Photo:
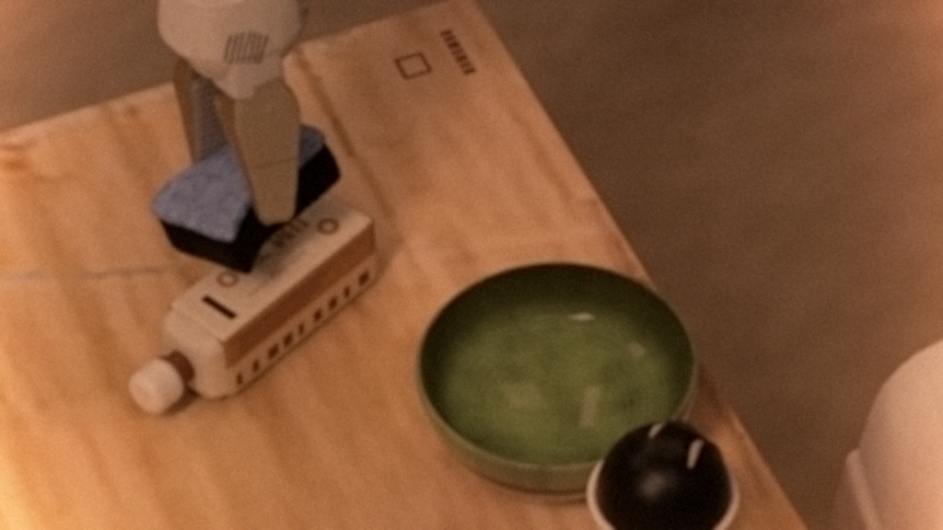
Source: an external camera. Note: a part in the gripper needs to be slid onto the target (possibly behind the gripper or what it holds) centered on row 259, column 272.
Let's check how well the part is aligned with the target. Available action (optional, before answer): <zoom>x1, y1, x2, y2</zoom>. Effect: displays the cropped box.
<zoom>30, 110, 410, 490</zoom>
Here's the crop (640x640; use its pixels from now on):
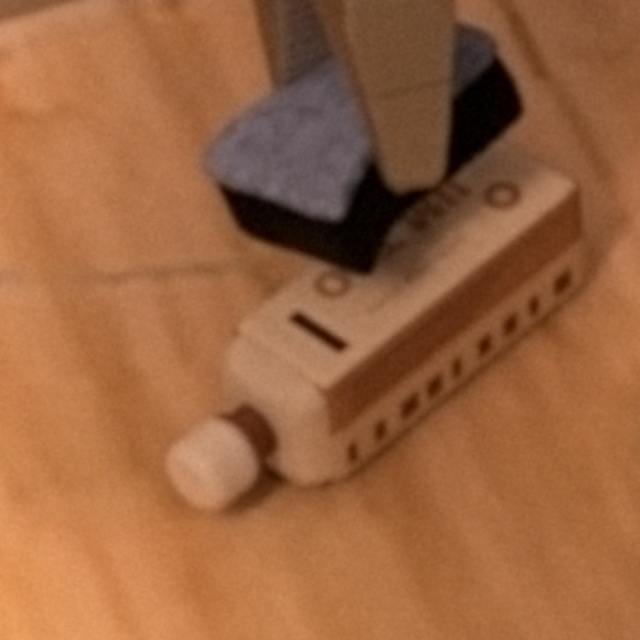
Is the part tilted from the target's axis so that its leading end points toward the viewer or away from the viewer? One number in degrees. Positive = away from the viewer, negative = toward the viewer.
-3
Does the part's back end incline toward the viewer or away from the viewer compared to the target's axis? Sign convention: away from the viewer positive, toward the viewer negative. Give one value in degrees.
3
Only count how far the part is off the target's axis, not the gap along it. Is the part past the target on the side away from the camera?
Yes
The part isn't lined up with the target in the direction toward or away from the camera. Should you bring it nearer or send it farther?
Nearer
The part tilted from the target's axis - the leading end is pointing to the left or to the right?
Right
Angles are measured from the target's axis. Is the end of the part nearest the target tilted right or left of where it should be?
right
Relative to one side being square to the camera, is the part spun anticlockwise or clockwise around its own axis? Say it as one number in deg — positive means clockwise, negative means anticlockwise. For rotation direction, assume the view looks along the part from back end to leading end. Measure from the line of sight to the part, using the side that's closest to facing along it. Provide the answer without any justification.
-28
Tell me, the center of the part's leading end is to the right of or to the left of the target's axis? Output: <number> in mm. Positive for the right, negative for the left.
-6.8
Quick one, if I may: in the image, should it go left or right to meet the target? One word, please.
right
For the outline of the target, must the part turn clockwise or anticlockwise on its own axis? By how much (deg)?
Clockwise, 1 deg
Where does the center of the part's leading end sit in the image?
x=382, y=171
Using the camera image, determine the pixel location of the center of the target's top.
x=407, y=251
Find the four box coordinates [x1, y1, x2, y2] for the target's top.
[235, 126, 575, 382]
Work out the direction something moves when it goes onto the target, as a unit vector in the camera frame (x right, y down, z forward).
[0.03, 0.69, 0.72]
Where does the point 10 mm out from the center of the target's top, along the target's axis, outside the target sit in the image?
x=405, y=234
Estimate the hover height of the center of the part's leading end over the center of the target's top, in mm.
40.4 mm
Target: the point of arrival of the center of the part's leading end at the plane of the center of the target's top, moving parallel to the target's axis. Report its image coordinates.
x=389, y=240
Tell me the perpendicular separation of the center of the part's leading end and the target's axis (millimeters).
10.2 mm
